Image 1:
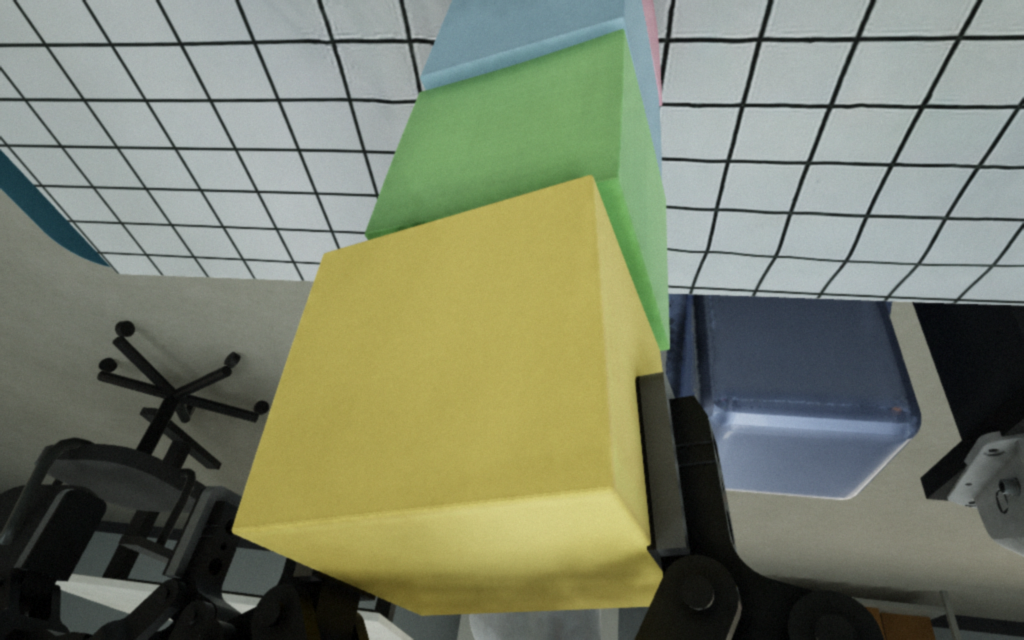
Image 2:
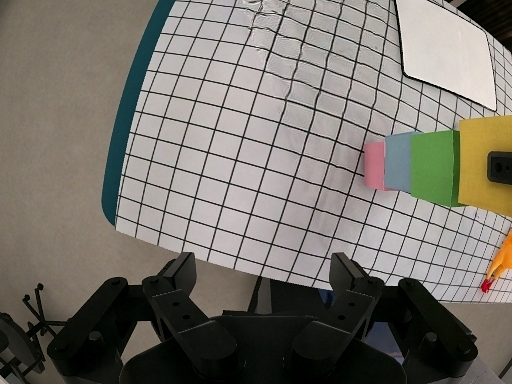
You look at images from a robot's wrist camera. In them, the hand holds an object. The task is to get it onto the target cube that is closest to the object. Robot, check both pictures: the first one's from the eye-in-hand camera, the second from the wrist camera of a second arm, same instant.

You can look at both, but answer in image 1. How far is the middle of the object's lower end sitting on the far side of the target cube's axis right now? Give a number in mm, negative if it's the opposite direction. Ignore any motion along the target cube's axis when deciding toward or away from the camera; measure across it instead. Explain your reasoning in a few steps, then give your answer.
Image 1: leading end at [505, 305], target cube at [526, 298]
Image 2: leading end at [480, 162], target cube at [475, 169]
Let g be the gap along the axis, d the offset away from image 1's camera, and s the offset to the right in image 1
s ≈ -5.5 mm
In image 1 it looks 2.7 mm out along the axis: 0.78 g + 0.63 d + 0.01 s = 2.7
In image 2 it looks 4.3 mm out along the axis: 0.78 g - 0.28 d + 0.57 s = 4.3
Solving: g = 7.7 mm, d = -5.1 mm
Final answer: -5.1

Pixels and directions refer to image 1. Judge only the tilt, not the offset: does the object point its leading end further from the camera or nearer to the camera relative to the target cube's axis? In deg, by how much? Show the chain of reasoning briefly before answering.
Leading end at [505, 305]
50 mm back along its center line: [494, 475]
If it were straight, that would be at [475, 475]
The difference has a component of 1.8 px nearer to the camera
At about 1.67 px/mm, that's 1.8 / 1.67 = 1.1 mm
Its rear end leans asin(1.1 / 50) = 1° that way, so its leading end points further from the camera
Final answer: 1° further

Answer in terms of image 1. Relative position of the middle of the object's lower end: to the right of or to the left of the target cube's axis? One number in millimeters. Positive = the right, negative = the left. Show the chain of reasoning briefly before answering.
Leading end at [505, 305], target cube at [526, 298]
Gap along the axis ≈ 7.8 mm
Pushed straight on, it lands at [509, 284]
Its miss has a component of 19.1 px to the left
Scale that way ≈ 3.44 px/mm
Offset = 19.1 / 3.44 = 5.6 mm
Final answer: -5.6

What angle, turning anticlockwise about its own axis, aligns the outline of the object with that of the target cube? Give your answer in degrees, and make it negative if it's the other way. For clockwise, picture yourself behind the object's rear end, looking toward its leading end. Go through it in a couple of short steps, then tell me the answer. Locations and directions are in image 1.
Across its leading end, its midline runs from [395, 330] to [632, 275]
Matched to the target cube, that would run from [394, 329] to [632, 277]
So it's rolled about 1° anticlockwise
Final answer: -1
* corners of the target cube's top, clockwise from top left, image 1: [358, 236], [619, 179], [672, 352], [467, 373]
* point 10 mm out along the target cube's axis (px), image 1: [522, 325]
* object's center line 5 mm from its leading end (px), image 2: [484, 162]
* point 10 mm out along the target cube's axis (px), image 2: [483, 170]
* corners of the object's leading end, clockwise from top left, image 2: [458, 119], [496, 128], [494, 198], [457, 202]
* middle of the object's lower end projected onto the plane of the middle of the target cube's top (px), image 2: [474, 162]

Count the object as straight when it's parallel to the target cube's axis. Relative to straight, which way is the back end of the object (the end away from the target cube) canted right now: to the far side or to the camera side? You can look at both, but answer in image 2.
Far side
